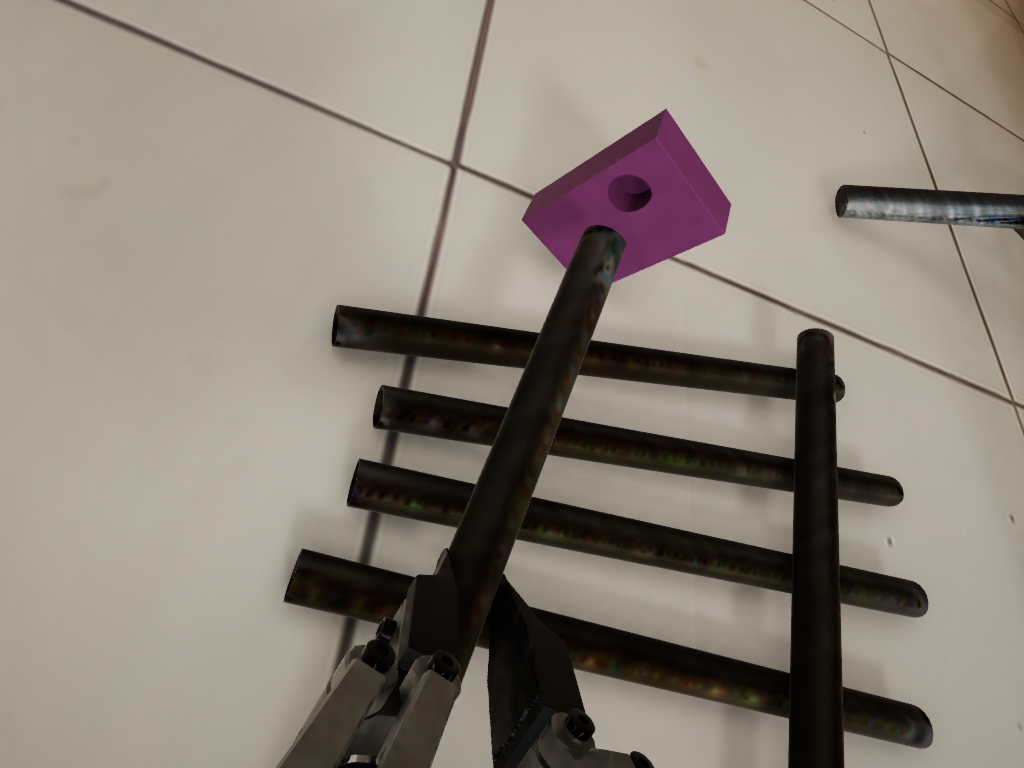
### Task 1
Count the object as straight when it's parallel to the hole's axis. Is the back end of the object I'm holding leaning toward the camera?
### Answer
No.
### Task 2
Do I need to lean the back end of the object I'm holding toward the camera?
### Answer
Yes.
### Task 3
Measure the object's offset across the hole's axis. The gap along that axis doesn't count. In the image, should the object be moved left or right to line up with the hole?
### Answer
Right
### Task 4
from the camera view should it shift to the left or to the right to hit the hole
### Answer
to the right
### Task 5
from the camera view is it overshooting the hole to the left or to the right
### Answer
to the left
